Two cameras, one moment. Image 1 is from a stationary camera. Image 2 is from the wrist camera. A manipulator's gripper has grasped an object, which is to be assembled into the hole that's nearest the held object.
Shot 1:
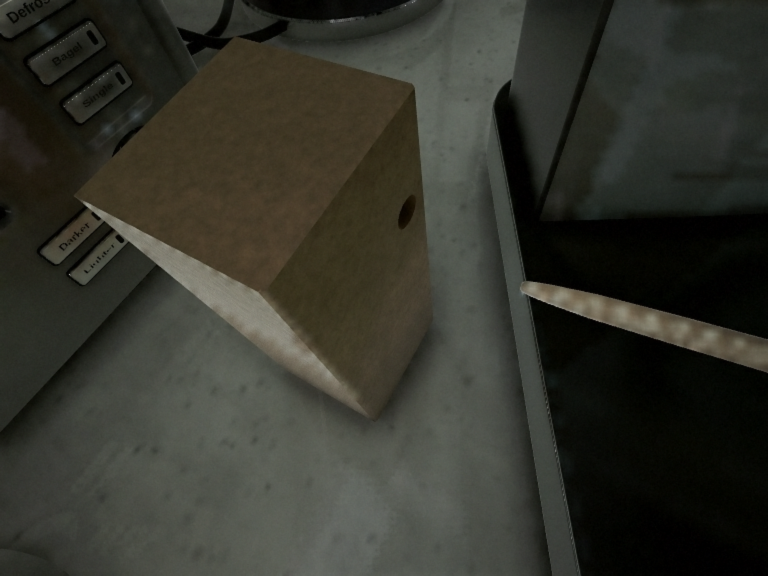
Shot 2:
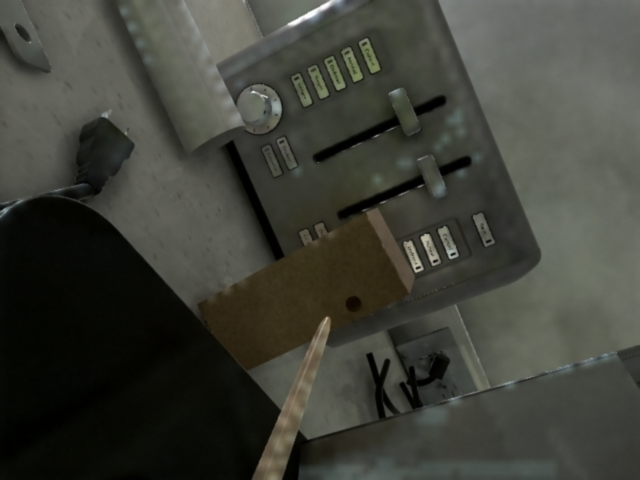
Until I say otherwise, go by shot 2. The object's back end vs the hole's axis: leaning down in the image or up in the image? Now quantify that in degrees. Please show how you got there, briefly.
Leading end at [327, 318]
50 mm back along its center line: [311, 362]
If it were straight, that would be at [295, 358]
The difference has a component of 2.8 px down in the image
At about 2.64 px/mm, that's 2.8 / 2.64 = 1.1 mm
Its back end leans asin(1.1 / 50) = 1° that way, so its leading end points up in the image
So: 1° down
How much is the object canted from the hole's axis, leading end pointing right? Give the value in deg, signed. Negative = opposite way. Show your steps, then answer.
Leading end at [327, 318]
50 mm back along its center line: [311, 362]
If it were straight, that would be at [295, 358]
The difference has a component of 15.9 px right
At about 2.66 px/mm, that's 15.9 / 2.66 = 6.0 mm
Its back end leans asin(6.0 / 50) = 7° that way, so its leading end points left
So: -7
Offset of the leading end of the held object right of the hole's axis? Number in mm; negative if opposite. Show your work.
Leading end at [327, 318], hole at [353, 304]
Gap along the axis ≈ 30.0 mm
Pushed straight in, it lands at [341, 302]
Its miss has a component of 12.4 px left
Scale that way ≈ 1.88 px/mm
Offset = 12.4 / 1.88 = 6.6 mm
So: -6.6
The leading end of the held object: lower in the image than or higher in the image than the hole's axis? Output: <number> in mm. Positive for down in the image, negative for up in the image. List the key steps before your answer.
Leading end at [327, 318], hole at [353, 304]
Gap along the axis ≈ 30.0 mm
Pushed straight in, it lands at [341, 302]
Its miss has a component of 1.0 px up in the image
Scale that way ≈ 1.86 px/mm
Offset = 1.0 / 1.86 = 0.5 mm
So: -0.5
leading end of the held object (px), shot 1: [521, 285]
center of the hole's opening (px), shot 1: [407, 212]
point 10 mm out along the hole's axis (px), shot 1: [445, 227]
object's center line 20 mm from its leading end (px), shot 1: [620, 314]
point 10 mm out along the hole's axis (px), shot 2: [349, 309]
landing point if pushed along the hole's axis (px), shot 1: [401, 237]
